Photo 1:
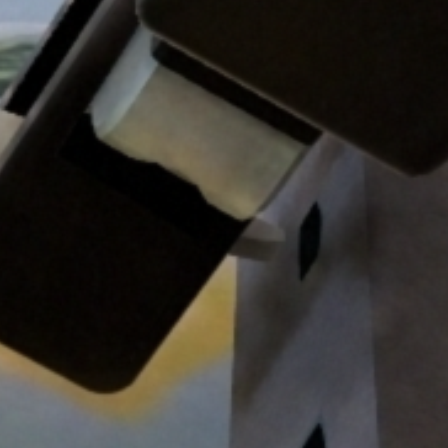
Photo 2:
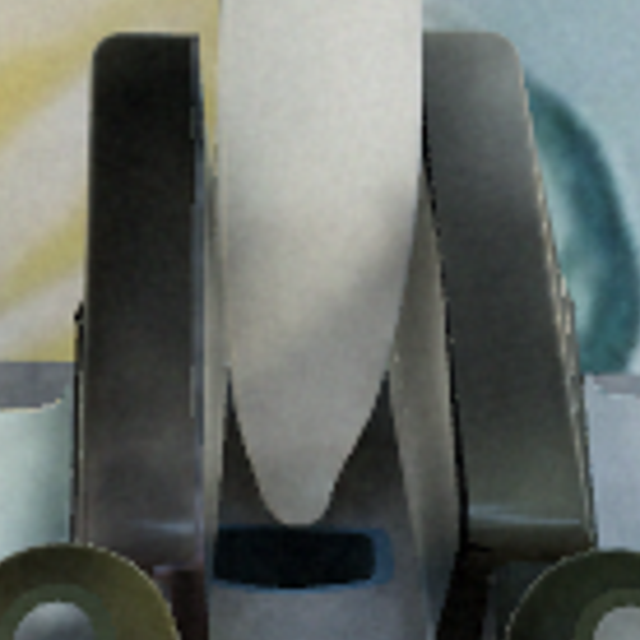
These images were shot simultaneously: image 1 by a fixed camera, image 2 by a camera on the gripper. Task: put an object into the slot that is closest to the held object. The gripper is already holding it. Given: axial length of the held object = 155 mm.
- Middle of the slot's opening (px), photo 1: (310, 238)
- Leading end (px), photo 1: (279, 247)
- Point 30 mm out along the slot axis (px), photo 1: (28, 108)
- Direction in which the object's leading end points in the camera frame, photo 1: [0.94, 0.35, -0.03]
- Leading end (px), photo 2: (295, 509)
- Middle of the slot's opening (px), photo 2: (286, 559)
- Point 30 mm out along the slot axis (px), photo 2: (298, 245)
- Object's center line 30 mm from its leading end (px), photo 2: (316, 158)
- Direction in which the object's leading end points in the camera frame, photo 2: [-0.01, 0.85, 0.53]
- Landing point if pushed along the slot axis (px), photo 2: (294, 527)
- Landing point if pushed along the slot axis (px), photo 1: (297, 255)
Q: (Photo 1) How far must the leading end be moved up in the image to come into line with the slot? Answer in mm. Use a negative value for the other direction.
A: +2.0
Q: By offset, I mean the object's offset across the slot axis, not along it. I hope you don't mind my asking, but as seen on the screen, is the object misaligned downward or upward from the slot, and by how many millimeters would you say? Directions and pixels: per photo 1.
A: Downward, 2.0 mm
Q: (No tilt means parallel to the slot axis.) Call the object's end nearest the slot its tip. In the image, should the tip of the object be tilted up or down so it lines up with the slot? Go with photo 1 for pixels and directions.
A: down
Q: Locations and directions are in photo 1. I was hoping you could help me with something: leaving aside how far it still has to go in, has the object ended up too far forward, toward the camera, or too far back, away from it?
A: back
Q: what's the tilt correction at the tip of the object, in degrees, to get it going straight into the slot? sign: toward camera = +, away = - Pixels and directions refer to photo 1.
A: -3°
